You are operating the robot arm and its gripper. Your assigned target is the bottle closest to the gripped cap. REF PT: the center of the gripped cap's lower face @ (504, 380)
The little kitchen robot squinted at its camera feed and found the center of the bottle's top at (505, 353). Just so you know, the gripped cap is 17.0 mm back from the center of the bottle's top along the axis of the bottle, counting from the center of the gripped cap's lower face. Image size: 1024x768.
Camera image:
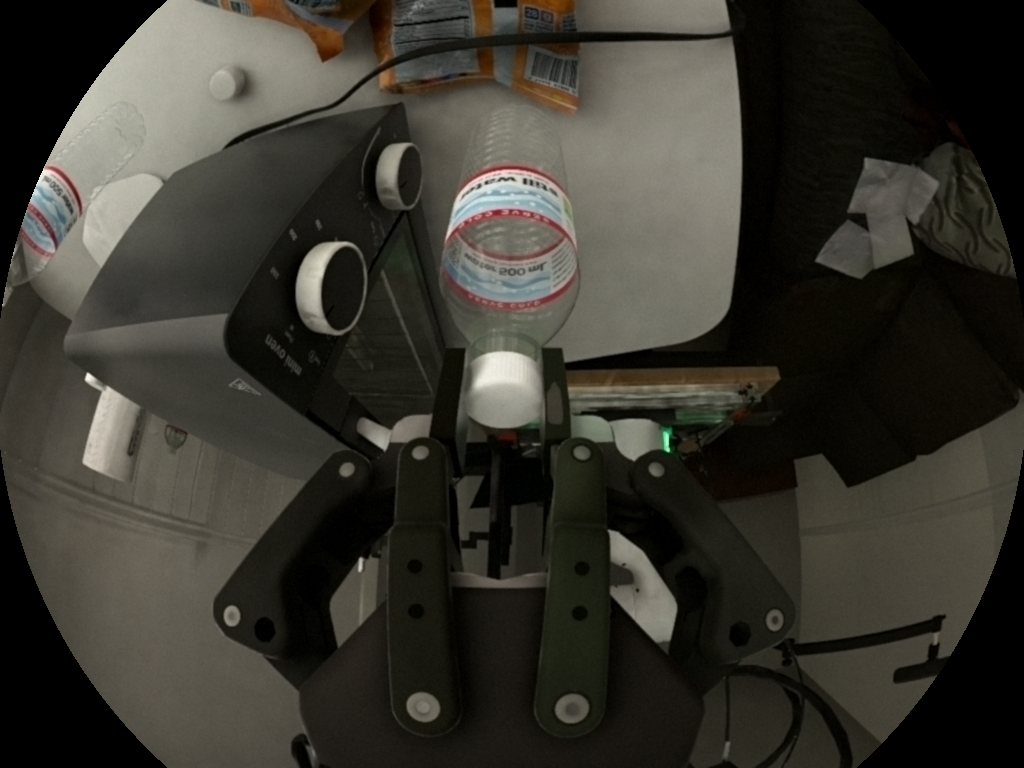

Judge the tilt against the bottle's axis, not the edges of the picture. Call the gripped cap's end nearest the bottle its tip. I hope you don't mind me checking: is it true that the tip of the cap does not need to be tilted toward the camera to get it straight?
No
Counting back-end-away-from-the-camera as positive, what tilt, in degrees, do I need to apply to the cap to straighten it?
15 degrees
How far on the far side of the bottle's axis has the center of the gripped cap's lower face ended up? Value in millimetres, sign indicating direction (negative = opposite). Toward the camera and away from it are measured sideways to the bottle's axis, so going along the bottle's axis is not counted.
-11.4
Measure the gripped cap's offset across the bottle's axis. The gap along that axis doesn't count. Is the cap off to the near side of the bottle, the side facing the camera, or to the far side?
near
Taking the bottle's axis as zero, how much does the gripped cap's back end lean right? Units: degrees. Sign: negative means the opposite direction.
1
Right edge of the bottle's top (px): (541, 355)
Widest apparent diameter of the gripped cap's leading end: 80 px
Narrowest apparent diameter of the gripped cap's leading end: 52 px
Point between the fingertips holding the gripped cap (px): (504, 371)
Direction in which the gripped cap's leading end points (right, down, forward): [0.01, -0.76, 0.64]
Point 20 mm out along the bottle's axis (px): (503, 401)
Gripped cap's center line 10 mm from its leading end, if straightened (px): (502, 407)
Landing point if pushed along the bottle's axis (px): (506, 337)
